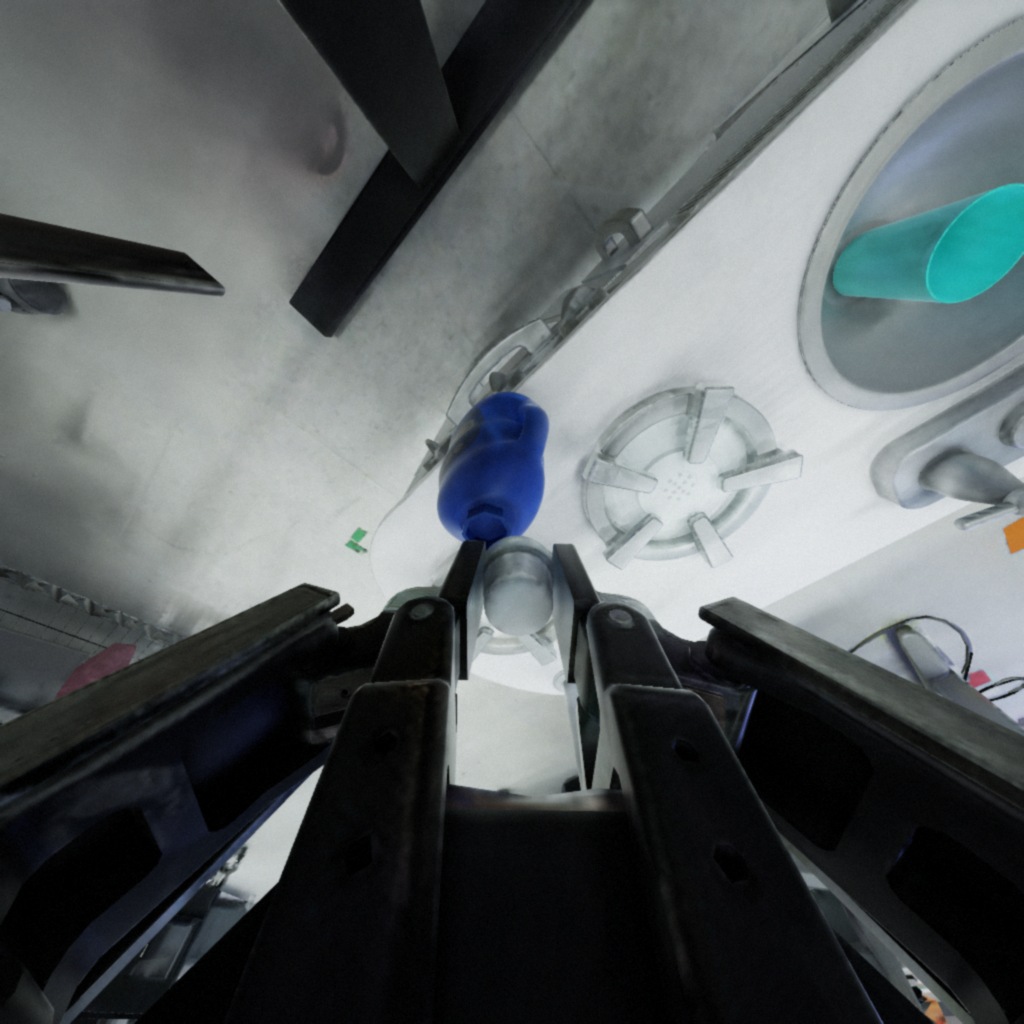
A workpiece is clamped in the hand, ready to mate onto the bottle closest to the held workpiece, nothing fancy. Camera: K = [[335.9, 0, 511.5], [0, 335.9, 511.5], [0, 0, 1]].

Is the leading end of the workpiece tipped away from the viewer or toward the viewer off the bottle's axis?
away
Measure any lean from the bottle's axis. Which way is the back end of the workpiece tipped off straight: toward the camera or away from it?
The back end is tipped toward the camera.
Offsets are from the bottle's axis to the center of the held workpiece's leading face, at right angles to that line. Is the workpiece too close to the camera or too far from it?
Too close
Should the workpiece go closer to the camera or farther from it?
Farther
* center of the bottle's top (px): [486, 533]
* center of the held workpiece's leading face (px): [517, 568]
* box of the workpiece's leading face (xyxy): [480, 534, 553, 601]
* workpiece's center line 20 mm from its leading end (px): [518, 600]
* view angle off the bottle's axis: 35°
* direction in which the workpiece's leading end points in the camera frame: [0.00, -0.29, 0.96]
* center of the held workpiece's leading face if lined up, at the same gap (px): [483, 570]
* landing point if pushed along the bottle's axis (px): [515, 531]
